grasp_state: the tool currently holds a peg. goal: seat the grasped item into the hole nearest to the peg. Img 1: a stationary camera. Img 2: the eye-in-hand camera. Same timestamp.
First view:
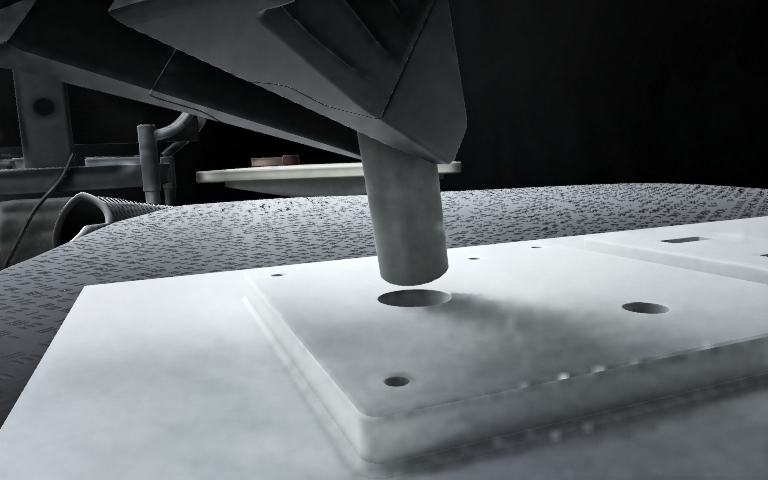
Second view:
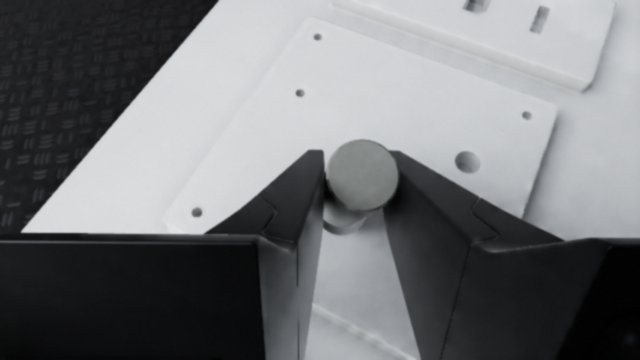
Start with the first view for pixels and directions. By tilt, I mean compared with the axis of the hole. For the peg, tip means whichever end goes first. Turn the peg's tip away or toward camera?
toward

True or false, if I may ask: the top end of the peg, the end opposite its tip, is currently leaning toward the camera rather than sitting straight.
True

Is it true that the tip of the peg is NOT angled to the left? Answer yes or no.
yes
